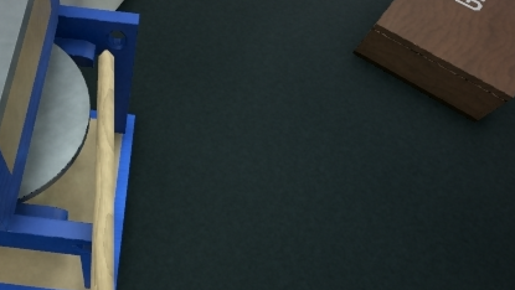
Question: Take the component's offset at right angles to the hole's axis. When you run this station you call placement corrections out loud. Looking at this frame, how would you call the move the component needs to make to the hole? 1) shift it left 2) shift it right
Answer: 2
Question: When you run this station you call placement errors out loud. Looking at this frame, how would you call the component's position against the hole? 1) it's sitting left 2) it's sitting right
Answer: 1
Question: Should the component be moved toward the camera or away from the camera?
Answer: away from the camera
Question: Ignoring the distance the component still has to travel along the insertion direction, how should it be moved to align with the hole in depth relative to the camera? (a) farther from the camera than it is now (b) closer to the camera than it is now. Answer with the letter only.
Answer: a
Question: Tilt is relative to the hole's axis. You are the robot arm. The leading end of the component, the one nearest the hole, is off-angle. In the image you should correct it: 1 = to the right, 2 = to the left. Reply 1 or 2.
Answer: 1
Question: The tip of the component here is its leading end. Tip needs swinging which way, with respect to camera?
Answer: Toward the camera.
